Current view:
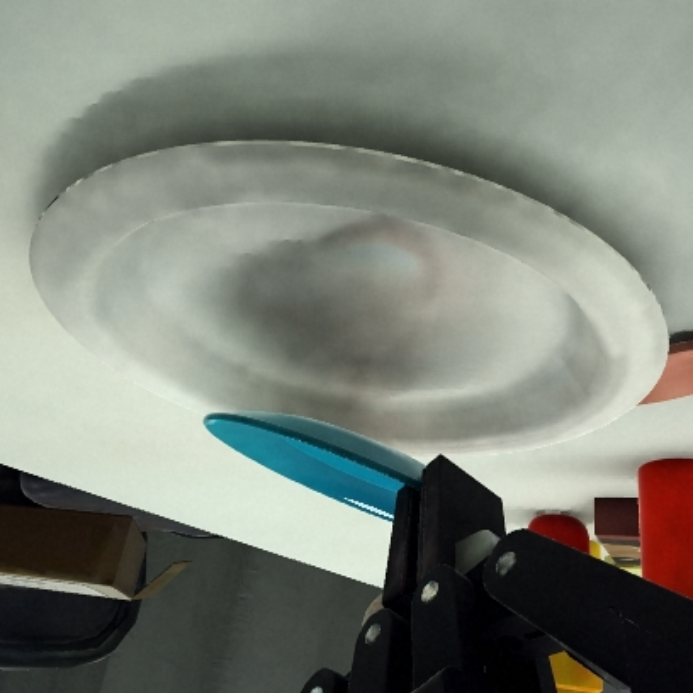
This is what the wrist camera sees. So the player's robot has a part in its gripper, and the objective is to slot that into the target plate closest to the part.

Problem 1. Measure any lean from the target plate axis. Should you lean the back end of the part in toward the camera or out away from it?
toward

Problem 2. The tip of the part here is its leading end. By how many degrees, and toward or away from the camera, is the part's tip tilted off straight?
7 degrees, toward the camera.

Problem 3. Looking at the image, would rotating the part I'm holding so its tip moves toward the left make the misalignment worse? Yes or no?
No

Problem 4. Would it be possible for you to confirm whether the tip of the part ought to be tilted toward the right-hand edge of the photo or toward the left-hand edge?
It ought to be tilted toward the left-hand edge.

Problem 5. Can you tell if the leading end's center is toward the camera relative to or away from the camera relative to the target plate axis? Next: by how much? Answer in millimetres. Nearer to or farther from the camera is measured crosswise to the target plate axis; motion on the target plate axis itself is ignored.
away, 20 mm

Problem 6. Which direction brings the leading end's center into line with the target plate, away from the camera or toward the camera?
toward

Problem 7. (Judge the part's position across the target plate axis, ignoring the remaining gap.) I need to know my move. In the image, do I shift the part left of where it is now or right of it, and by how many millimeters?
Left of it, 10 mm
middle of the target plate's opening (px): (344, 364)
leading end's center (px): (364, 457)
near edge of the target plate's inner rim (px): (359, 211)
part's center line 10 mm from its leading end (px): (351, 487)
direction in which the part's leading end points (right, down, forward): [0.37, -0.87, 0.34]
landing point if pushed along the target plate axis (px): (373, 393)
